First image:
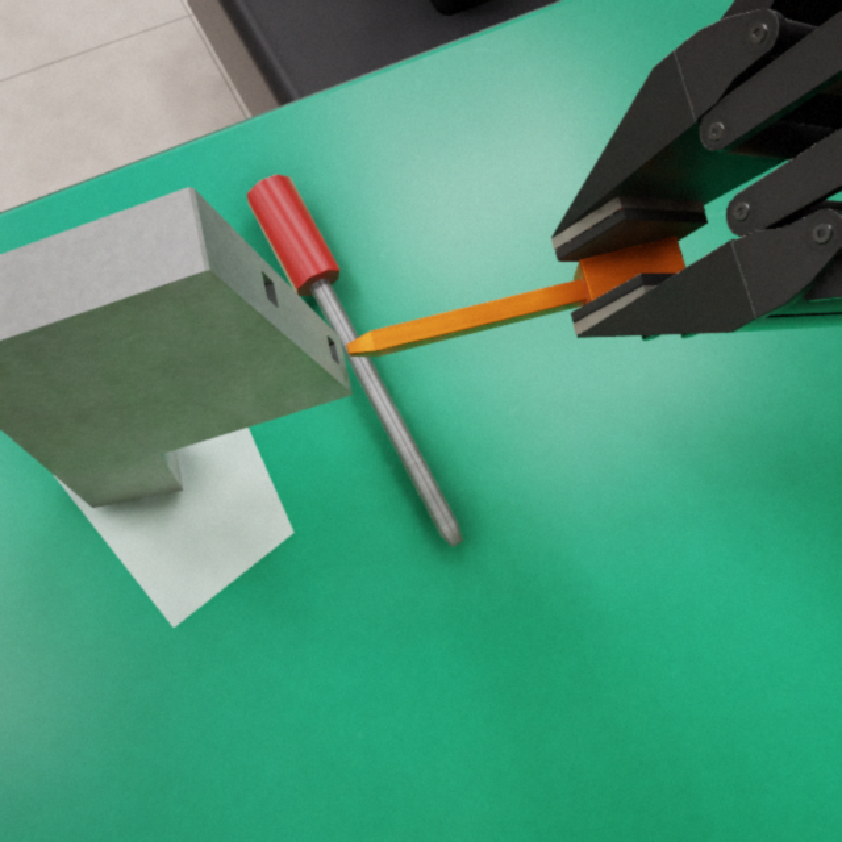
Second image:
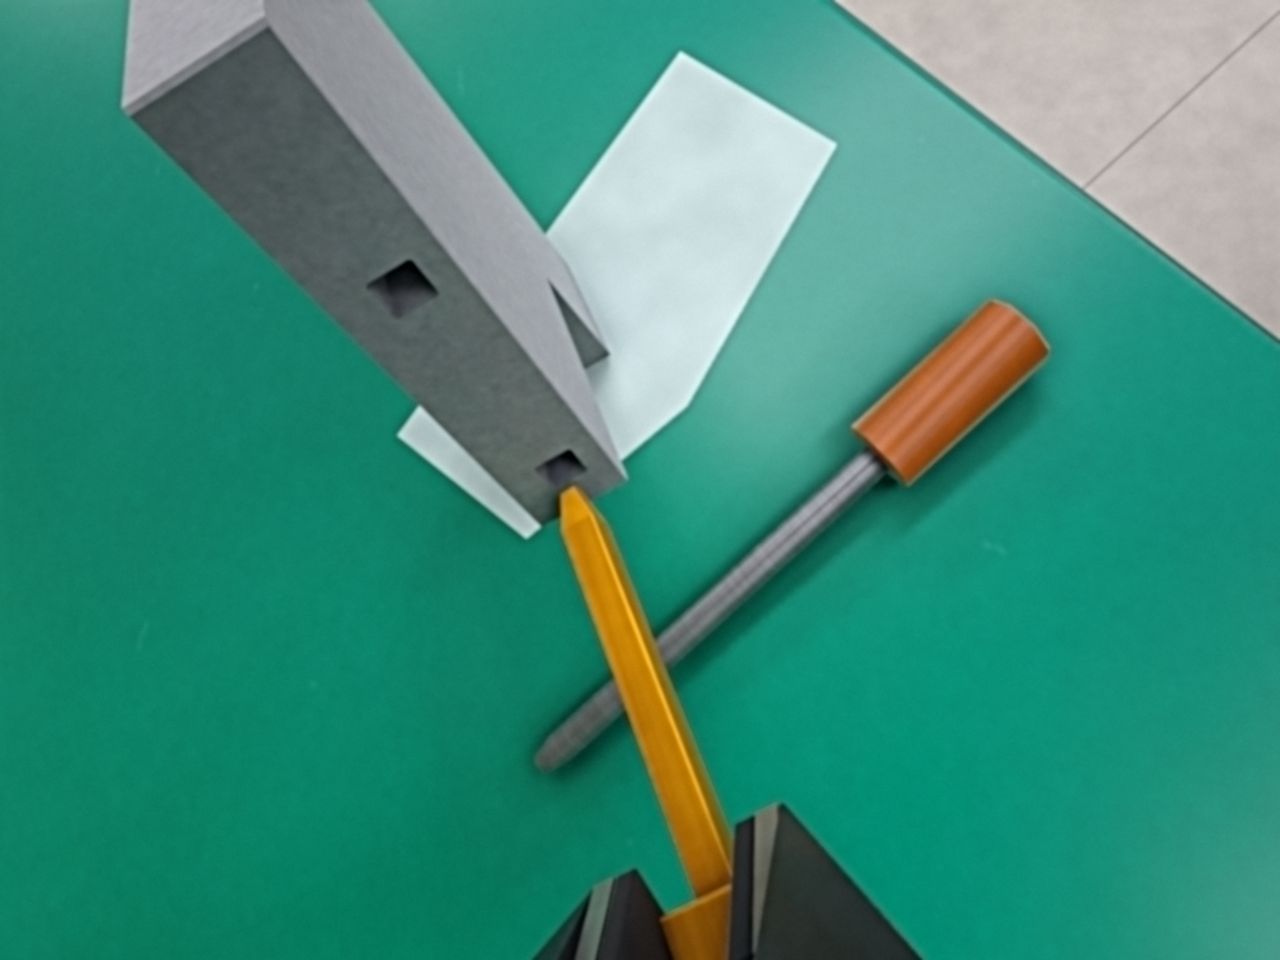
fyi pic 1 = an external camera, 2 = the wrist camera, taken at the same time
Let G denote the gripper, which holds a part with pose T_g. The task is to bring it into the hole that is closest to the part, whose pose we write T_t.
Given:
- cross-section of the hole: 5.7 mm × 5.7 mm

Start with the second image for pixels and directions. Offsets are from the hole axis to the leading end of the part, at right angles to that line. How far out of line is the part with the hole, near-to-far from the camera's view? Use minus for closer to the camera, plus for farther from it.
+2 mm

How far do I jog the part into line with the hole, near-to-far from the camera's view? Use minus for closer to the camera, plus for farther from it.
-2 mm

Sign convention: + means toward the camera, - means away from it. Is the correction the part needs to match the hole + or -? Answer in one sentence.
The correction is +.

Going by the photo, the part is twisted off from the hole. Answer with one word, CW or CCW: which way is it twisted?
CCW

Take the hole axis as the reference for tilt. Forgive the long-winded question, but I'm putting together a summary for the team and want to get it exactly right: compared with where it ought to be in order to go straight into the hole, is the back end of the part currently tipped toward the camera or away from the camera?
Away

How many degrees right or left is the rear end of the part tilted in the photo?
1.5° right.

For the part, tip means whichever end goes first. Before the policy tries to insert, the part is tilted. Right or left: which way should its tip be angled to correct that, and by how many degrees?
Right, 1.5 degrees
